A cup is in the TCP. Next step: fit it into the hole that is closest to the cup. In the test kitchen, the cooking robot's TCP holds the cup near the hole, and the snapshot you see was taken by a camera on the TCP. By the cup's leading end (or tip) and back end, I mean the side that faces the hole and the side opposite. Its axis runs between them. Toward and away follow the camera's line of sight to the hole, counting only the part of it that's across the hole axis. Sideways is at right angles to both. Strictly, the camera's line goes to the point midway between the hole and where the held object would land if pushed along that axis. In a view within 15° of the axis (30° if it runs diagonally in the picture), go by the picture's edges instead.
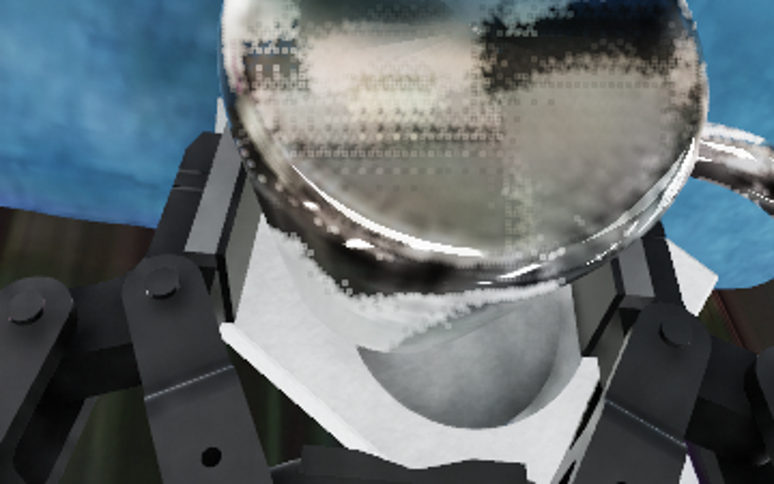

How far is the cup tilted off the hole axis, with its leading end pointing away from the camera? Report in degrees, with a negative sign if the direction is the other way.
0.0
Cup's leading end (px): [400, 233]
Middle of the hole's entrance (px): [471, 292]
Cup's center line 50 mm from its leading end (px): [430, 146]
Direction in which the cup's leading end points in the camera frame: [-0.13, 0.44, 0.89]
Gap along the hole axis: 17.3 mm
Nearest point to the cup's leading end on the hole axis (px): [485, 275]
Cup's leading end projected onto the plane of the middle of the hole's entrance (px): [393, 253]
